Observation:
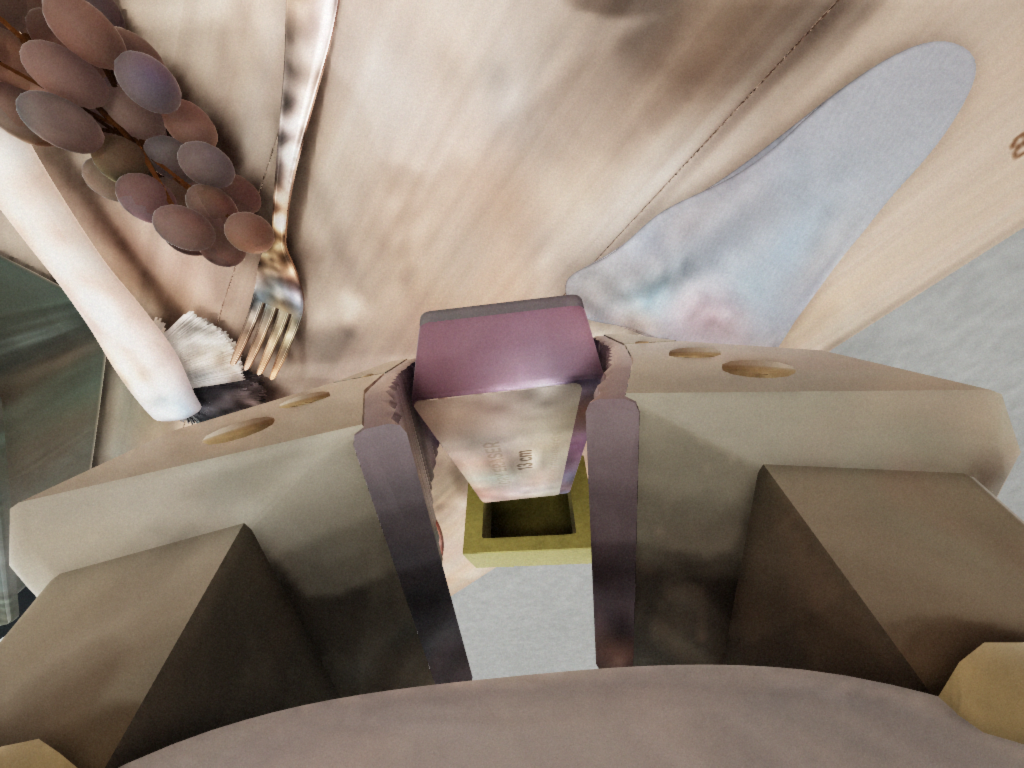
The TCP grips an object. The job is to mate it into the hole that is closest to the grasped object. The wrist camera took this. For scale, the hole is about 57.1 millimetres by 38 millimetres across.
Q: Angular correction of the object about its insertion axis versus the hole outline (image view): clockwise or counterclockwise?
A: clockwise
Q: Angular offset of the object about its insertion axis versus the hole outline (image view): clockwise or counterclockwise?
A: counterclockwise
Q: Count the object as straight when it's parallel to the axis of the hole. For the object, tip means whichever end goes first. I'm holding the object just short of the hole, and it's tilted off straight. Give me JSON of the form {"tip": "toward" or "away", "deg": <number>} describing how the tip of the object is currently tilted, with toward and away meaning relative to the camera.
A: {"tip": "away", "deg": 8.3}
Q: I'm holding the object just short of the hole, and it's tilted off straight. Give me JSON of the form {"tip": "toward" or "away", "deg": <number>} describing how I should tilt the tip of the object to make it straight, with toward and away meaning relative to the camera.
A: {"tip": "toward", "deg": 8.3}
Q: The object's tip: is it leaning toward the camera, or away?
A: away
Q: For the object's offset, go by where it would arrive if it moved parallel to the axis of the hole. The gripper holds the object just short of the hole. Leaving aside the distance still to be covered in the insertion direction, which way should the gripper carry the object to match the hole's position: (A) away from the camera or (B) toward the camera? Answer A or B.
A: B
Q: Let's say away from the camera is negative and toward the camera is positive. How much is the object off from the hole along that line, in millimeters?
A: -16.1 mm
